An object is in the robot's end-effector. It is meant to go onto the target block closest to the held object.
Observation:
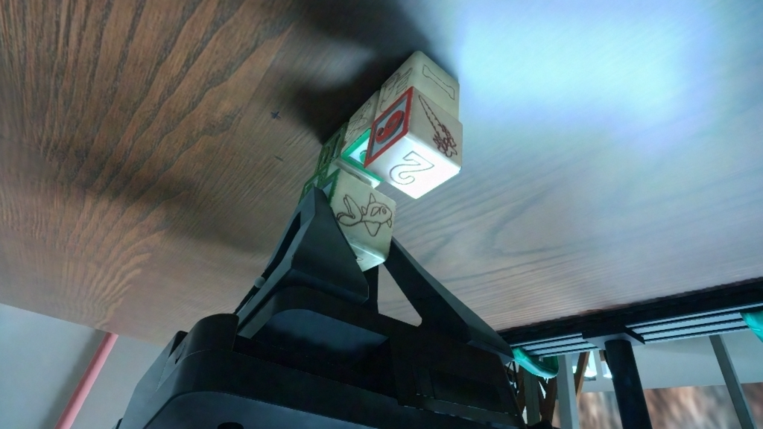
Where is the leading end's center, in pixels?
(350, 198)
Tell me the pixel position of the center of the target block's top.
(376, 157)
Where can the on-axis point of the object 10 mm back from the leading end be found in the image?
(345, 216)
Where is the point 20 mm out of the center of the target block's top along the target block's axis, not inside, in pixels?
(371, 186)
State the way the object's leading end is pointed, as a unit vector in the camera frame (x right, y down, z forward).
[0.14, -0.82, 0.56]
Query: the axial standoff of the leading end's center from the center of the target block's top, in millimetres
38
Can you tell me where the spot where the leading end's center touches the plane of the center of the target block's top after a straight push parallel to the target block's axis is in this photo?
(363, 138)
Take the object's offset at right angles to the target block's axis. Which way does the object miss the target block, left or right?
left
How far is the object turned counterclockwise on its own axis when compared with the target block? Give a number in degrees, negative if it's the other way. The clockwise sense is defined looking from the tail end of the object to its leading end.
-1
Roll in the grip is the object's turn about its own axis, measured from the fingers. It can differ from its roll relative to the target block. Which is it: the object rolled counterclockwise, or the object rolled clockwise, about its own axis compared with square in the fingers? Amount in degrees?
0°
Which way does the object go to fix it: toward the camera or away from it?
Away from the camera, 12 mm.
